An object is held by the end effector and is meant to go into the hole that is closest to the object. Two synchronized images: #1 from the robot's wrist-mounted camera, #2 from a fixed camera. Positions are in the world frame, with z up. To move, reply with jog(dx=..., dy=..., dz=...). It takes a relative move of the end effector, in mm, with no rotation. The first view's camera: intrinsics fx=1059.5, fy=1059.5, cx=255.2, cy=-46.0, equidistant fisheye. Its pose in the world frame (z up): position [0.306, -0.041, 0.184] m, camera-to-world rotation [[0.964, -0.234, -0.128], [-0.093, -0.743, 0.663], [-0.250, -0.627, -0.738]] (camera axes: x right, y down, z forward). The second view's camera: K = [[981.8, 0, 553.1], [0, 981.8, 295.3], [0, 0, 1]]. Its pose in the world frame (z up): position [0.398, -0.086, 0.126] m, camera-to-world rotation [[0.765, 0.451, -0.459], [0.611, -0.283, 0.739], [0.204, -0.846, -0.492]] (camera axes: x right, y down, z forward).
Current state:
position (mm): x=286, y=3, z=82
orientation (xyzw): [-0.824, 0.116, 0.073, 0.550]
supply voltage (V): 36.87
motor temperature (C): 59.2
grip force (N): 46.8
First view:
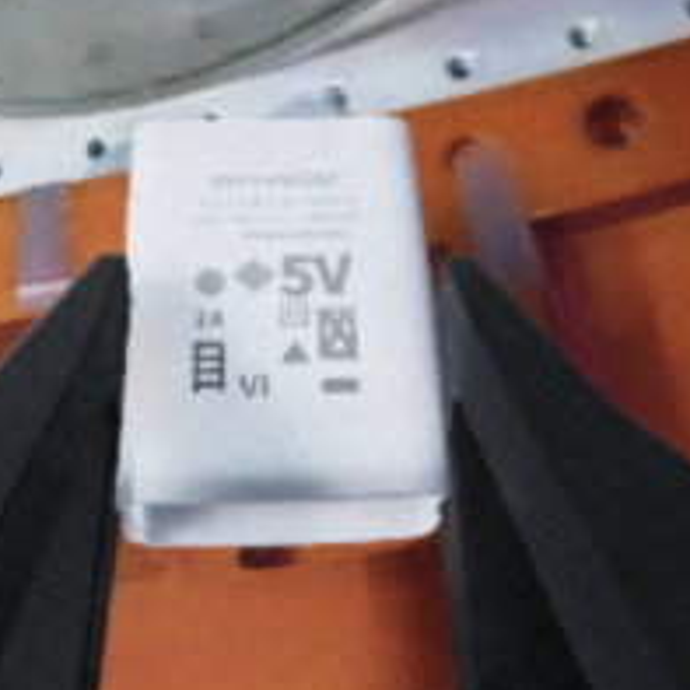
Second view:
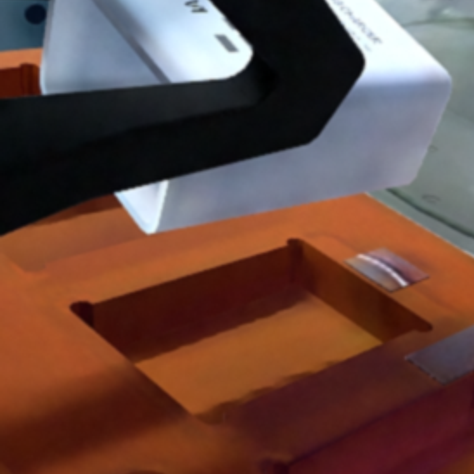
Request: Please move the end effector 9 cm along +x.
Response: jog(dx=90, dy=0, dz=0)
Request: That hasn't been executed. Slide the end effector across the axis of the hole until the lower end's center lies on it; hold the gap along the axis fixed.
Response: jog(dx=4, dy=3, dz=0)
